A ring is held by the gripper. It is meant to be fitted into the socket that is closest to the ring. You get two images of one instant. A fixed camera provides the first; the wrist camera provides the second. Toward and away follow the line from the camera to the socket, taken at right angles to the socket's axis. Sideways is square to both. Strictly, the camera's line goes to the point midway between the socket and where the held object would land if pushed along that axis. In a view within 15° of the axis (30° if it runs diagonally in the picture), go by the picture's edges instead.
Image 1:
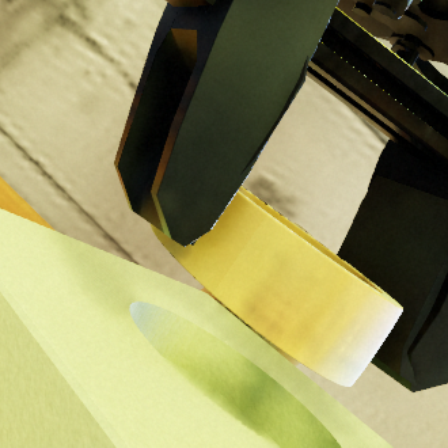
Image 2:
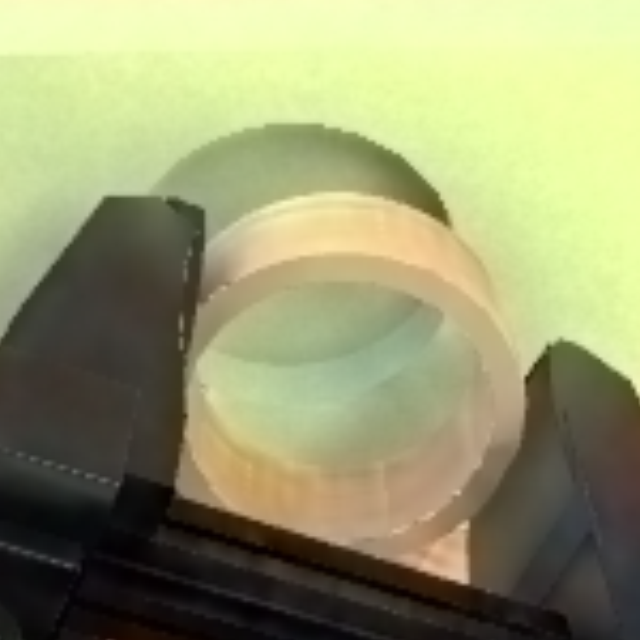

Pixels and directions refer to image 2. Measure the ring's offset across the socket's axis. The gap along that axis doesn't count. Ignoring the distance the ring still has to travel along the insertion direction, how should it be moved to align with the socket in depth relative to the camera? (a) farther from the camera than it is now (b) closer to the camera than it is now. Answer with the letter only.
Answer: b
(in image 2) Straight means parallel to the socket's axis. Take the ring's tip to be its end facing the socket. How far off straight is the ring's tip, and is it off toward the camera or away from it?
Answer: 5.8°, away from the camera
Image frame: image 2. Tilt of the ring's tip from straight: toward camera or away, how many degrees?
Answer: Away, 5.8°
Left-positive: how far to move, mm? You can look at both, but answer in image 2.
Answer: 4.7 mm
